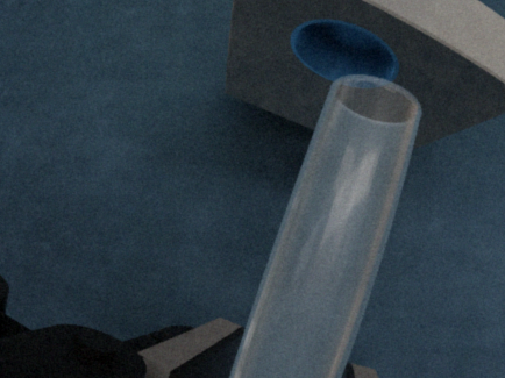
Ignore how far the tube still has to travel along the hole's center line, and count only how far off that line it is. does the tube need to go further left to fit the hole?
yes
